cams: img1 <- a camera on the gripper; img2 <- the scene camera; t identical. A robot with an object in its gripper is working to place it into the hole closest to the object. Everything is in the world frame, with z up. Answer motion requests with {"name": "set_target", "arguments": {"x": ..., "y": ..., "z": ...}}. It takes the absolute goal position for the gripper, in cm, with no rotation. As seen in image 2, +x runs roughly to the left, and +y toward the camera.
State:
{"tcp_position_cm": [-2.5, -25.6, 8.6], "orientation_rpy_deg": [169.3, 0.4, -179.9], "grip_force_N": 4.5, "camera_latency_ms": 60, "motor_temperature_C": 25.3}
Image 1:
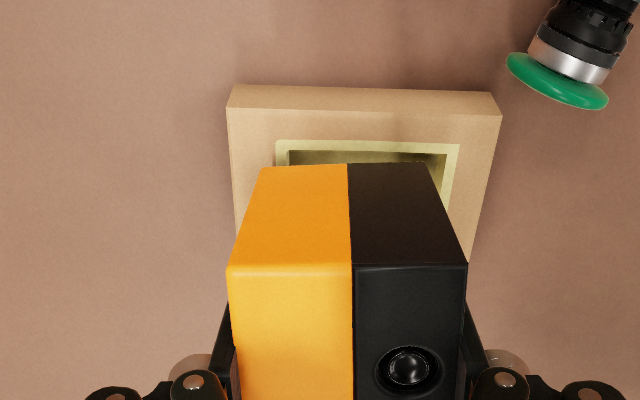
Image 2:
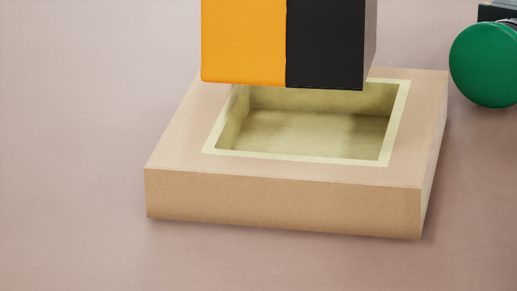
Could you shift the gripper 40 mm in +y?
{"name": "set_target", "arguments": {"x": -2.5, "y": -21.6, "z": 8.6}}
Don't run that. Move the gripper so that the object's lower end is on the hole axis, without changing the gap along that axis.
{"name": "set_target", "arguments": {"x": -3.3, "y": -25.2, "z": 8.6}}
